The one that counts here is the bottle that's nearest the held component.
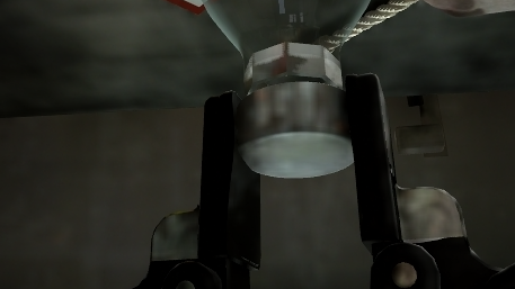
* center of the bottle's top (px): [293, 95]
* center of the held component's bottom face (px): [296, 111]
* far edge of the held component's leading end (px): [298, 137]
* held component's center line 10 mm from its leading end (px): [298, 149]
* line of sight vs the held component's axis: 63°
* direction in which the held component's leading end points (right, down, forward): [-0.02, -0.87, 0.49]
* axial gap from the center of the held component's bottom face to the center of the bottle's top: 5.8 mm
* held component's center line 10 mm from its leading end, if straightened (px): [298, 150]
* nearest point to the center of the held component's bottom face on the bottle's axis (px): [294, 116]
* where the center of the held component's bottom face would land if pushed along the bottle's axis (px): [295, 90]
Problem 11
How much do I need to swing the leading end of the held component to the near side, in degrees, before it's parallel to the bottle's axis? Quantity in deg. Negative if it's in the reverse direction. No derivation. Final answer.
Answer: 2
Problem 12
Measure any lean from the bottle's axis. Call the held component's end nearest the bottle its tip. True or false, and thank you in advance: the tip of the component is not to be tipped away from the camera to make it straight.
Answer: True
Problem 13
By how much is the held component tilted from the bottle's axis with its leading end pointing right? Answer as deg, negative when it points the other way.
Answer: 0
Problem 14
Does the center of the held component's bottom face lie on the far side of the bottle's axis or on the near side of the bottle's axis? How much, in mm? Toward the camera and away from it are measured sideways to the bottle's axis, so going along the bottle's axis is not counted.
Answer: near side, 2.8 mm
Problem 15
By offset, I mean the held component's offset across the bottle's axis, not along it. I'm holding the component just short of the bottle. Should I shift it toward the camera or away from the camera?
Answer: I should shift it away from the camera.
